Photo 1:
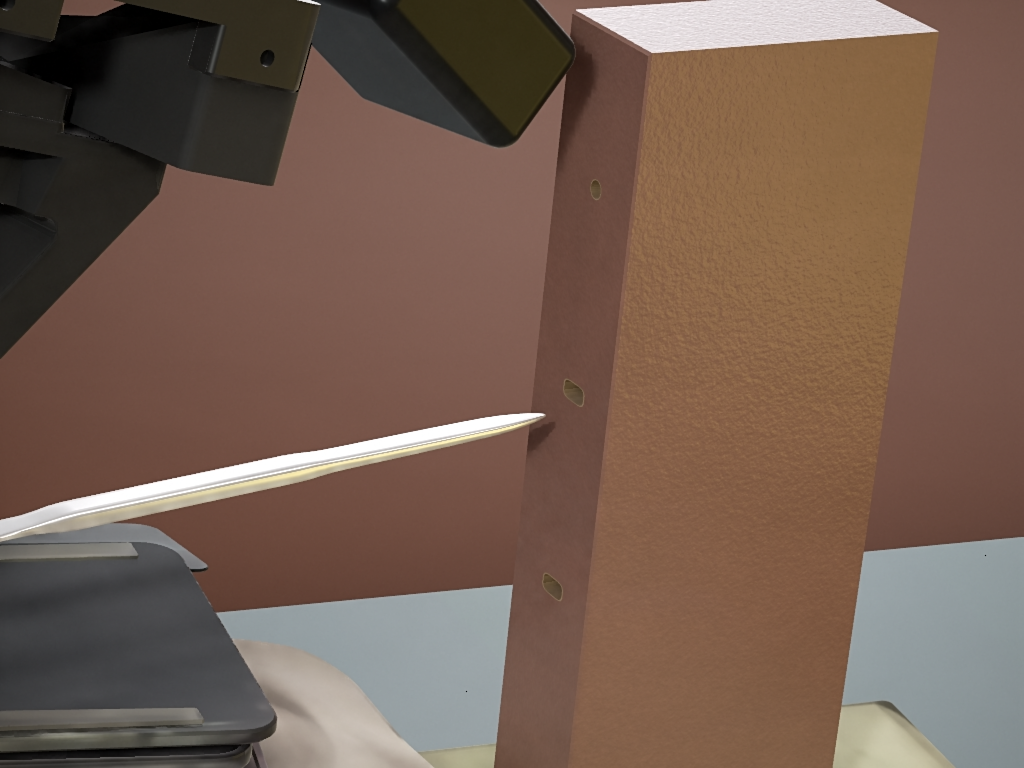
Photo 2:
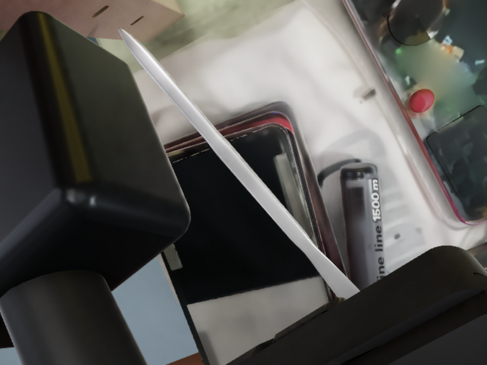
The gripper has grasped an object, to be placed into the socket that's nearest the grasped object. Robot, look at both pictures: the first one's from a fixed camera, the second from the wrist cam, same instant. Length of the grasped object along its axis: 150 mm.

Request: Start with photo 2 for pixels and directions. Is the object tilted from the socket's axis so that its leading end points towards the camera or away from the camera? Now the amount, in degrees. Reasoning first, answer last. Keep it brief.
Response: If it were straight, the object would be seen about 77° from end-on
It's seen about 76° from end-on
Its rear end leans 77 - 76 = 1° towards the camera, so its leading end points away from the camera
Final answer: away, 1 deg

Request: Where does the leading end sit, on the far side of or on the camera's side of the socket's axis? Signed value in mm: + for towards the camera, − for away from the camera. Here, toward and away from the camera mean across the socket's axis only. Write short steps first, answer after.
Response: Photo 2: leading end at (118, 28), socket at (100, 11)
Photo 1: leading end at (544, 414), socket at (573, 392)
Let g be the gap along the axis, d the offset away from photo 2's camera, and s the offset to the right in photo 2
s ≈ 2.0 mm
In photo 2 it looks 6.9 mm out along the axis: 0.96 g + 0.27 d = 6.9
In photo 1 it looks 3.2 mm across the axis (down is positive): 0.75 d + 0.66 s = 3.2
Solving: g = 6.5 mm, d = 2.5 mm
Final answer: -2.5

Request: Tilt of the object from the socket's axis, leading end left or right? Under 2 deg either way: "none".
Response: left

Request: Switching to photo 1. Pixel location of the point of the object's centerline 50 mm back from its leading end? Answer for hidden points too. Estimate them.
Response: (309, 465)

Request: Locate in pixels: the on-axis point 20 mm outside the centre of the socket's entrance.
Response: (475, 405)

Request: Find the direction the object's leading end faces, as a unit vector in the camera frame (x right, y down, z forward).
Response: [0.79, -0.16, 0.59]

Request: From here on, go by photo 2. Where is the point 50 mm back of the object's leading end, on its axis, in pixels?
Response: (217, 142)

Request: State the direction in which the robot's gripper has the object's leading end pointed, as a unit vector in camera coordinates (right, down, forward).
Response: [-0.64, -0.74, -0.21]

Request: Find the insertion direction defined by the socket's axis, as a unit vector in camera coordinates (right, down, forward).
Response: [-0.53, -0.81, -0.24]

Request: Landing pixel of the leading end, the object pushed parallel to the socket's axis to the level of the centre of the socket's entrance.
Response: (106, 10)

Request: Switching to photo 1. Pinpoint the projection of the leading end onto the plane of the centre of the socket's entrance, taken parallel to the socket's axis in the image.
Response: (575, 410)

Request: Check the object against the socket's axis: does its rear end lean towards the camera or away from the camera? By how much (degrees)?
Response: towards, 7 deg

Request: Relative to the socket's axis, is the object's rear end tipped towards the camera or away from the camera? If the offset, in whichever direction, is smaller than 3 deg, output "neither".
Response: towards
